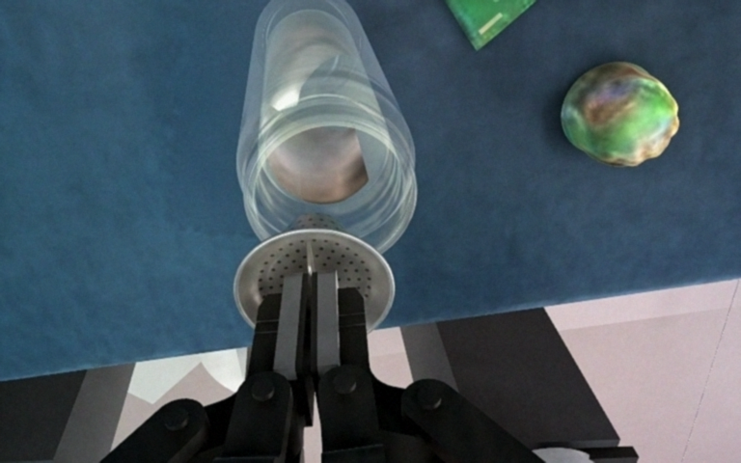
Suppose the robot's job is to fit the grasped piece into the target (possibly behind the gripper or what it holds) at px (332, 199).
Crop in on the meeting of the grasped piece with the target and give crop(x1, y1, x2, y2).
crop(140, 0, 520, 380)
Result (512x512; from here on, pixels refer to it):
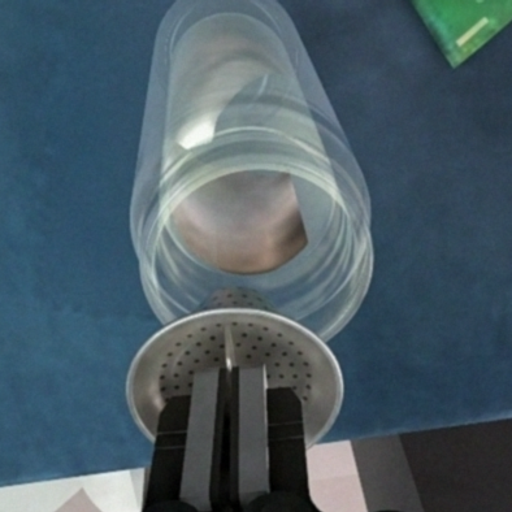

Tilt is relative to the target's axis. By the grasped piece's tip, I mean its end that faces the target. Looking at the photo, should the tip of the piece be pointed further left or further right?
It should be pointed further left.

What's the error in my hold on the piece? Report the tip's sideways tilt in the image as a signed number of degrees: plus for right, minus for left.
4°

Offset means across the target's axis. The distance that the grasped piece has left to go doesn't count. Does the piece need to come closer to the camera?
Yes.

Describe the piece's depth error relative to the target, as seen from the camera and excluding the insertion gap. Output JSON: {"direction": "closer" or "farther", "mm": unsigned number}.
{"direction": "farther", "mm": 12.2}

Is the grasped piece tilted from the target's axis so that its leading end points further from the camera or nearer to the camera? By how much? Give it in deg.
Nearer, 5°

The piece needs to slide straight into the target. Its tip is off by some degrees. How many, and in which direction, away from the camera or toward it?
5 degrees, toward the camera.

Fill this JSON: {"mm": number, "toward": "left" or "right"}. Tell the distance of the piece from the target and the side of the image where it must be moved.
{"mm": 6.5, "toward": "right"}

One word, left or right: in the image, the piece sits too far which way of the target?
left

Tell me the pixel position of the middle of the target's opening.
(258, 268)

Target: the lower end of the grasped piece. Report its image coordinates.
(237, 320)

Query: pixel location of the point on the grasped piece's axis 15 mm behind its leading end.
(236, 360)

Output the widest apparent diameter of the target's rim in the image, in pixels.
208 px

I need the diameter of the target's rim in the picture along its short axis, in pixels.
184 px

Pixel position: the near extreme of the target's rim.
(248, 170)

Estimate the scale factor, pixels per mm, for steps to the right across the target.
4.2

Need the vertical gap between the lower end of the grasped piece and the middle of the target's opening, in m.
0.0026 m

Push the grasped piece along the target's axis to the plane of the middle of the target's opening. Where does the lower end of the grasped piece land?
(236, 315)

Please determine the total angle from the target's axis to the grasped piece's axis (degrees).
7°
